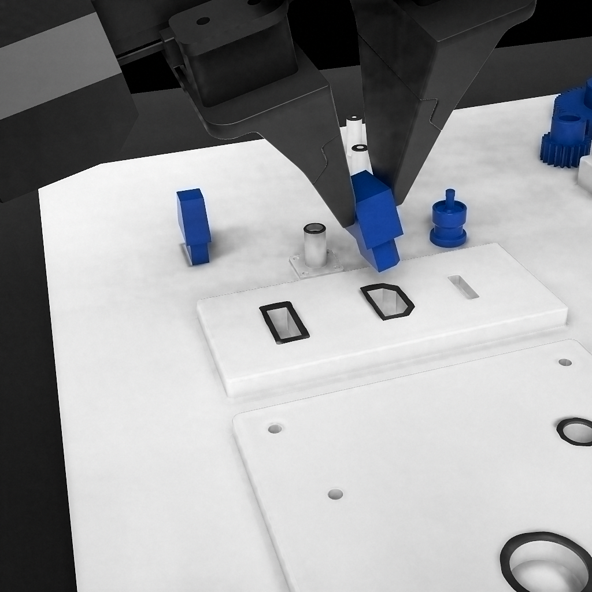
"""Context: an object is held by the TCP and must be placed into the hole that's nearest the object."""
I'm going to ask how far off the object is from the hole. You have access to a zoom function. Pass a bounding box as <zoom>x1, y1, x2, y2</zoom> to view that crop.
<zoom>230, 120, 510, 400</zoom>
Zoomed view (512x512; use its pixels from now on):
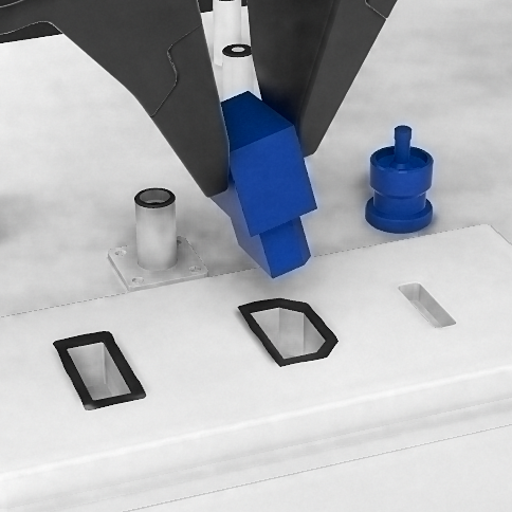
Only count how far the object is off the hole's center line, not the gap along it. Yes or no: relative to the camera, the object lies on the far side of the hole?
No
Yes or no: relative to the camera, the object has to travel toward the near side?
No
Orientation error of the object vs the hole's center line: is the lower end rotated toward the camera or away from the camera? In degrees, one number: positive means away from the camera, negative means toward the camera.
0
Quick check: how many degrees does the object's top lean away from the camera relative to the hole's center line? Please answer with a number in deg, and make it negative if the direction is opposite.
0
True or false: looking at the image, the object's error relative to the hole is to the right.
False
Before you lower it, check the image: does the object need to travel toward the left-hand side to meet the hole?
No
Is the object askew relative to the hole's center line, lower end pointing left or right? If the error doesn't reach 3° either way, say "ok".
right
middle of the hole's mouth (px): [290, 328]
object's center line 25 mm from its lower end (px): [238, 124]
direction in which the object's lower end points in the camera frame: [0.30, 0.83, 0.47]
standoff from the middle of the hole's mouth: 21.0 mm
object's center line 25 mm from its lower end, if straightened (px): [276, 120]
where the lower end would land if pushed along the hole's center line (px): [275, 353]
